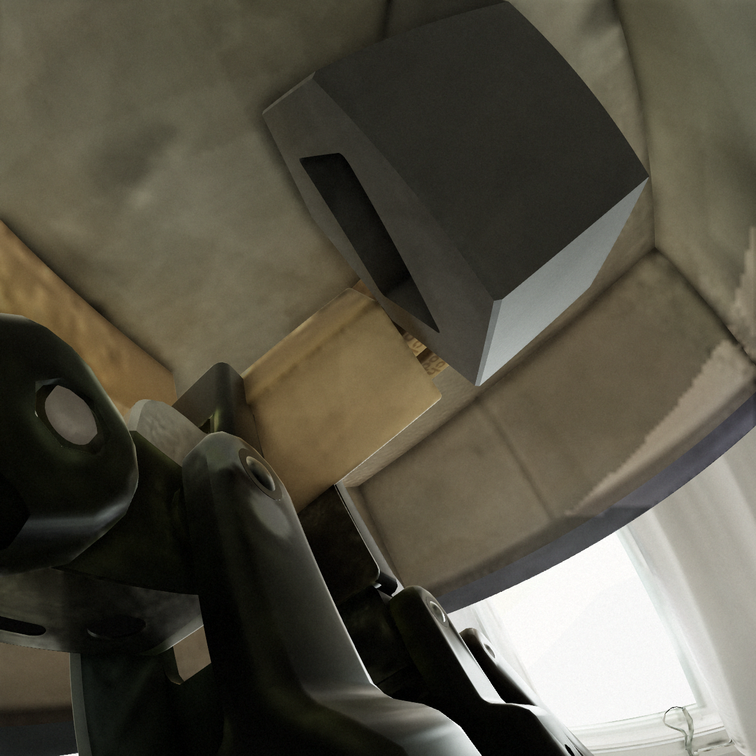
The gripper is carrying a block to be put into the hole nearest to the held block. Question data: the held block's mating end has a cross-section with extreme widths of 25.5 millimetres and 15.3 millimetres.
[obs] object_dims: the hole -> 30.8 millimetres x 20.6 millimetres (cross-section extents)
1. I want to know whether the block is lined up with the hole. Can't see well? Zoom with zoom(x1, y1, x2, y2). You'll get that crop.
zoom(220, 120, 680, 580)
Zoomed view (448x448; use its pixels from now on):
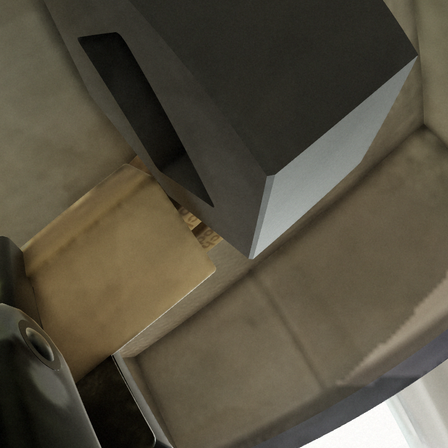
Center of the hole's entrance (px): (143, 117)
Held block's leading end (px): (172, 215)
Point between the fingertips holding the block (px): (24, 316)
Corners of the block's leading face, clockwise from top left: (124, 160), (153, 174), (219, 271), (185, 243)
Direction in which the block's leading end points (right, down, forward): [0.76, -0.65, 0.06]
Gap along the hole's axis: 3.4 mm
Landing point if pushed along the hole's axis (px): (185, 204)
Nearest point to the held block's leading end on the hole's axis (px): (126, 130)
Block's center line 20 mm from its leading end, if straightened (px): (93, 278)
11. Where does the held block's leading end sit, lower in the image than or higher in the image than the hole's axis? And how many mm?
Lower, 16.6 mm
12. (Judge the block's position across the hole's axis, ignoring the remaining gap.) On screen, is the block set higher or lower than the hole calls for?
lower
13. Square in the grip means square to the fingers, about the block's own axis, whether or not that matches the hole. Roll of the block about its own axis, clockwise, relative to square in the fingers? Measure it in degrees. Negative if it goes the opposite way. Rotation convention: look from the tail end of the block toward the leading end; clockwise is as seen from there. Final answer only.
-2
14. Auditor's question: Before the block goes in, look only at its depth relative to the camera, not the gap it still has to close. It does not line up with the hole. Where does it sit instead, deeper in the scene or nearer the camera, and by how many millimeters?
Deeper in the scene, 16.0 mm
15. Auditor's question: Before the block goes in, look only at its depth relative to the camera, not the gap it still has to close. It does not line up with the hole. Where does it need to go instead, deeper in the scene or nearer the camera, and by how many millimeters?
Nearer the camera, 16.0 mm
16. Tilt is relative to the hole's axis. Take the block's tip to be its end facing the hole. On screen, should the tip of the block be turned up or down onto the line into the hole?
down
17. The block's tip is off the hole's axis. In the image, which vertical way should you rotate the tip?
Down
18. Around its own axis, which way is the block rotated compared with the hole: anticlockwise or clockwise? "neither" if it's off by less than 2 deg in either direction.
Anticlockwise
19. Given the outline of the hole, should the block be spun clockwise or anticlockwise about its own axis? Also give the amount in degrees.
Clockwise, 8 deg
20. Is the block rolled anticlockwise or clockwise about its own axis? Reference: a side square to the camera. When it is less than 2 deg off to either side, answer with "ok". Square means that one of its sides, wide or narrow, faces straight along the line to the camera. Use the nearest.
Clockwise
